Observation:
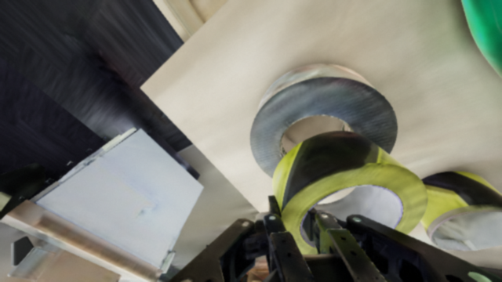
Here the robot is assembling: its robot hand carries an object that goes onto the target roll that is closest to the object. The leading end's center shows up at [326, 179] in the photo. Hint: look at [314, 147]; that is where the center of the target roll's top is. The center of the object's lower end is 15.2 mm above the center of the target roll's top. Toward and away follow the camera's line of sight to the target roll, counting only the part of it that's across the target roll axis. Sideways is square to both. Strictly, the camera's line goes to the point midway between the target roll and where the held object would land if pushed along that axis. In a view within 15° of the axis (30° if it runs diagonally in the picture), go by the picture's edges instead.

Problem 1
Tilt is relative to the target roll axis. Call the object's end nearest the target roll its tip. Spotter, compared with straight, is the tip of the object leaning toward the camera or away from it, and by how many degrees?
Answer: Away from the camera, 4°

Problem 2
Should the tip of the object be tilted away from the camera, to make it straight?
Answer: No

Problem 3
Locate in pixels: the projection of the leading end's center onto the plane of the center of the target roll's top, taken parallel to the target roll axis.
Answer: [323, 168]

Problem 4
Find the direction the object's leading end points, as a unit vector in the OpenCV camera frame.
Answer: [-0.01, -0.48, 0.88]

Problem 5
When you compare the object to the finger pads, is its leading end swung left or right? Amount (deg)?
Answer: 0 degrees

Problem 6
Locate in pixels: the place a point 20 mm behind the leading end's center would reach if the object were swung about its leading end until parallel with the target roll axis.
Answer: [329, 195]

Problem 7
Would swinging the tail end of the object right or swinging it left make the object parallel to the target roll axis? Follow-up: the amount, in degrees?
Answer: 13 degrees left

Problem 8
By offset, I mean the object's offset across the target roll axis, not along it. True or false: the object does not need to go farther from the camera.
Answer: True

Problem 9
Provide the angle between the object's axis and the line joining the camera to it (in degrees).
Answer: 47
